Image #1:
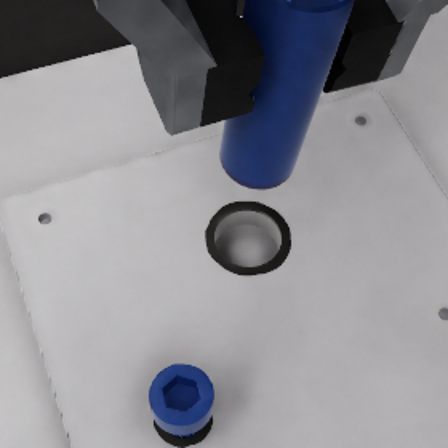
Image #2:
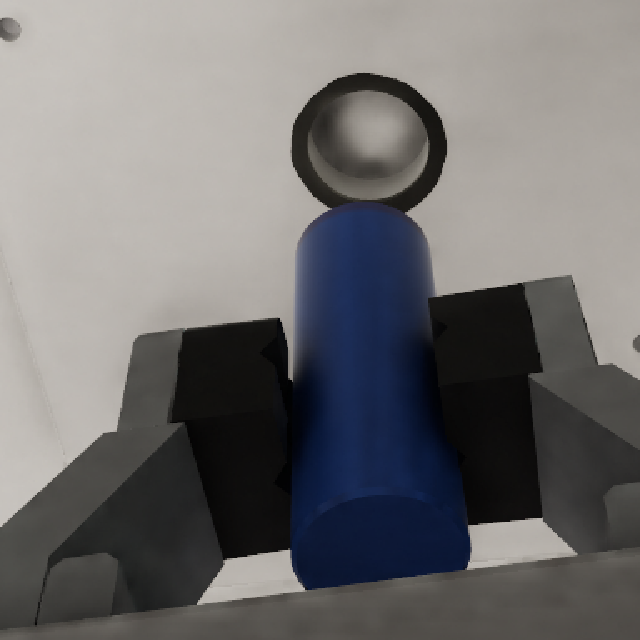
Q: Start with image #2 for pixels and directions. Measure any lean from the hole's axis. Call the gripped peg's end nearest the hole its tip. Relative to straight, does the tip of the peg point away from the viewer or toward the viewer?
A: toward
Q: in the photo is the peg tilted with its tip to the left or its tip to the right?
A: left
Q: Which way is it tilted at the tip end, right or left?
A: left
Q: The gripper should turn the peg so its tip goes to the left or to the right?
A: So the tip goes to the right.
